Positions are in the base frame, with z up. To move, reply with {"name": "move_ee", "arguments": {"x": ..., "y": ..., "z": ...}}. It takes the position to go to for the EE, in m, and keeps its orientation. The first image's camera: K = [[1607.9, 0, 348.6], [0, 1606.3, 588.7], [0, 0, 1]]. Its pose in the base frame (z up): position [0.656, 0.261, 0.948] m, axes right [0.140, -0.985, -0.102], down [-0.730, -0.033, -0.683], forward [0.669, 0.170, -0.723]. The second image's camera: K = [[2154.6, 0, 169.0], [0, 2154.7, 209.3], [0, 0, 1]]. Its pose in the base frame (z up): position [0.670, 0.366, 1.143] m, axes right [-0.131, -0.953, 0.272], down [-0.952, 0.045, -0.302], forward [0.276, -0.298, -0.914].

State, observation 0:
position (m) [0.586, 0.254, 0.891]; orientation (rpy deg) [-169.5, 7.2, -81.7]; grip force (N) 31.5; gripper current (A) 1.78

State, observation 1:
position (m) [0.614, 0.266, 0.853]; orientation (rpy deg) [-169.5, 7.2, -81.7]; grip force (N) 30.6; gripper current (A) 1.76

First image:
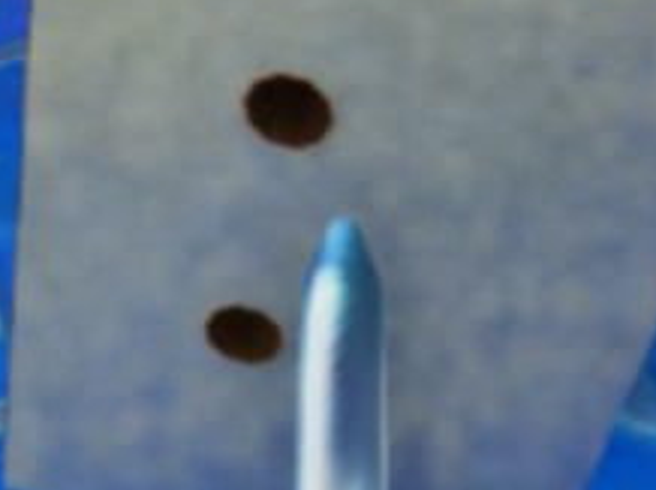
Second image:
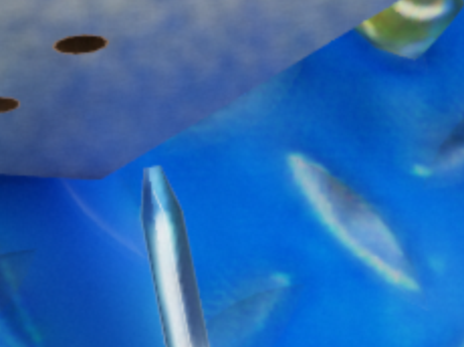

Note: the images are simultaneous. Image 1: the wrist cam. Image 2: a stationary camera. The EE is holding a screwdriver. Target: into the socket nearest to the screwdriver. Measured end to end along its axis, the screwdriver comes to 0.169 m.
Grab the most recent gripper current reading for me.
1.76 A
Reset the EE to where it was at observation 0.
{"name": "move_ee", "arguments": {"x": 0.586, "y": 0.254, "z": 0.891}}
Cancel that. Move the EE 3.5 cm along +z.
{"name": "move_ee", "arguments": {"x": 0.614, "y": 0.266, "z": 0.888}}
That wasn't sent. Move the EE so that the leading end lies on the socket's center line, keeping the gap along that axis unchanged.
{"name": "move_ee", "arguments": {"x": 0.614, "y": 0.273, "z": 0.852}}
